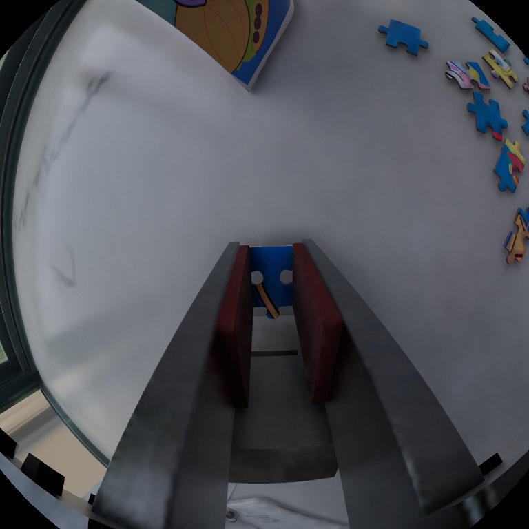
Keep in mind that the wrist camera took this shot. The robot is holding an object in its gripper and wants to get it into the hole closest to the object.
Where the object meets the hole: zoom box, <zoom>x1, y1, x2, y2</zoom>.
<zoom>170, 210, 360, 400</zoom>
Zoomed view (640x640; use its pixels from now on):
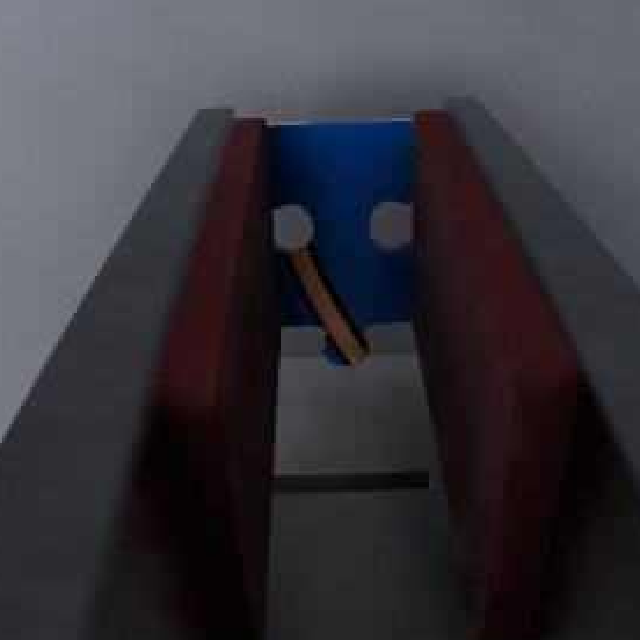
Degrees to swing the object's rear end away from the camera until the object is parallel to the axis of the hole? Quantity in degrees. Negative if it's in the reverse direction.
0
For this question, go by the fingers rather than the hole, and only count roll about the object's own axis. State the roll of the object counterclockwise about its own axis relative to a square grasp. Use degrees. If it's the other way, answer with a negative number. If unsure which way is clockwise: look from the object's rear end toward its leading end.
-2
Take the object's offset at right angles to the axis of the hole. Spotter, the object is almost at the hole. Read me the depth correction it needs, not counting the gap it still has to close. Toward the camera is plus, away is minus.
+10.7 mm
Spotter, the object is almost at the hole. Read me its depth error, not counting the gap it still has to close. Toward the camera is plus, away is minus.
-10.7 mm
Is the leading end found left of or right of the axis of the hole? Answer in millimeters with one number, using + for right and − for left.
0.2
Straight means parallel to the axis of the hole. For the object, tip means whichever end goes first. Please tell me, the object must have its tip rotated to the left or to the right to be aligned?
To the left.
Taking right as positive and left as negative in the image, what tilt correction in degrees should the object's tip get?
-2°
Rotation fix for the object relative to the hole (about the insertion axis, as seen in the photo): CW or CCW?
CCW
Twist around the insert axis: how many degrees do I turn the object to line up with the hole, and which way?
3°, counterclockwise
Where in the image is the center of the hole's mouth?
[345, 482]
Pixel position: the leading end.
[346, 363]
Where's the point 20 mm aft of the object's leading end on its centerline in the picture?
[339, 172]
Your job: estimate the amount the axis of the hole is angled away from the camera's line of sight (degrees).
55°
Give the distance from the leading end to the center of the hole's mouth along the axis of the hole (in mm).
7.5 mm
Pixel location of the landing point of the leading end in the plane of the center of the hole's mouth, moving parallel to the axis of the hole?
[347, 426]
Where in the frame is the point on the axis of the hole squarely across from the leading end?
[345, 414]
